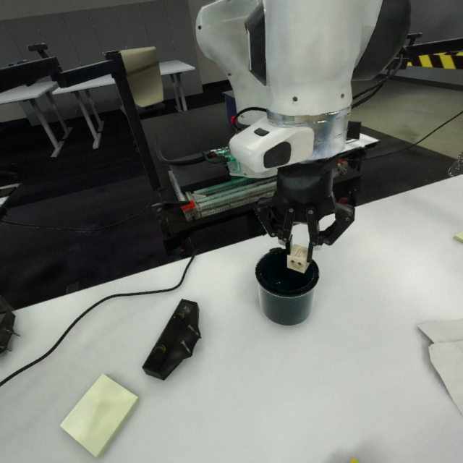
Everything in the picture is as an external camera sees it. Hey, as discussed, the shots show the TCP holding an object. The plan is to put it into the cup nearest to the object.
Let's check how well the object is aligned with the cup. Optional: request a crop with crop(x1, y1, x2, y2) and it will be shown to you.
crop(210, 210, 350, 350)
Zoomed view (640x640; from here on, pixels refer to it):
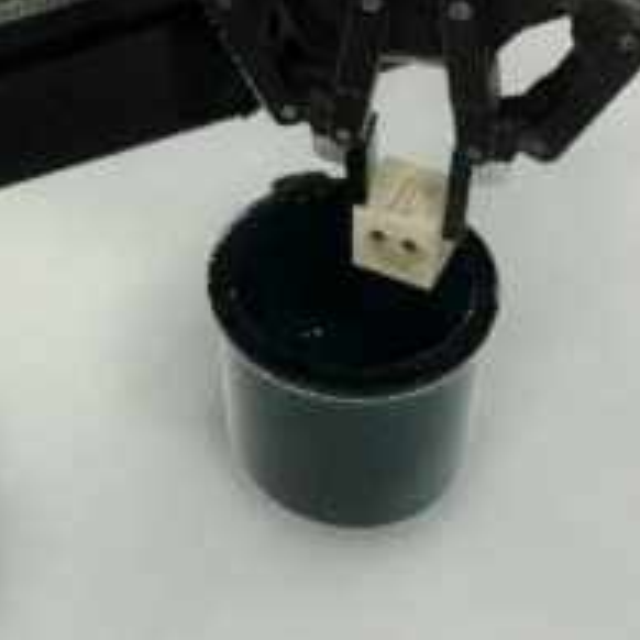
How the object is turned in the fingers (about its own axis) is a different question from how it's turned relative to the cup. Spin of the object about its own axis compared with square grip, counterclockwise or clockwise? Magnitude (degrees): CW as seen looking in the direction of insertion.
clockwise, 13 degrees
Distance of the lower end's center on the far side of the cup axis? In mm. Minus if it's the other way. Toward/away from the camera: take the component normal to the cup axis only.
12.5
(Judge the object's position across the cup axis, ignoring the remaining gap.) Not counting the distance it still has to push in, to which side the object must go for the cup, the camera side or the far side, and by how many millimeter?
To the camera side, 12.5 mm.
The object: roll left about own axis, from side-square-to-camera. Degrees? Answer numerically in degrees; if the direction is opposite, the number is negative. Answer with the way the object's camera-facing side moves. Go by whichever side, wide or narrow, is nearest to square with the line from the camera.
20
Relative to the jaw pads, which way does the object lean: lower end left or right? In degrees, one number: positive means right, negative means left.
1
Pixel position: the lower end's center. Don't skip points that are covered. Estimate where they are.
(406, 250)
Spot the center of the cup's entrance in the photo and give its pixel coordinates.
(350, 272)
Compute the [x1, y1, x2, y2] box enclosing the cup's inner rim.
[232, 191, 473, 366]
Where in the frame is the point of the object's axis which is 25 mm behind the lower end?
(408, 201)
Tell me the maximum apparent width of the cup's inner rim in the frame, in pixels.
241 px
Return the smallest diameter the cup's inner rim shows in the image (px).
174 px
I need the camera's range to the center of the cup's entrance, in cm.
44.6 cm
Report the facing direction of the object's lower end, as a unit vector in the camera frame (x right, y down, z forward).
[0.13, 0.77, 0.62]
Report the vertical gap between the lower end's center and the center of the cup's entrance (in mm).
0.6 mm
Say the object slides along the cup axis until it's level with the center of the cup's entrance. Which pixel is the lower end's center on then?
(405, 251)
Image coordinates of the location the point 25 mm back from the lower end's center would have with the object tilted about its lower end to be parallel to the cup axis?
(409, 200)
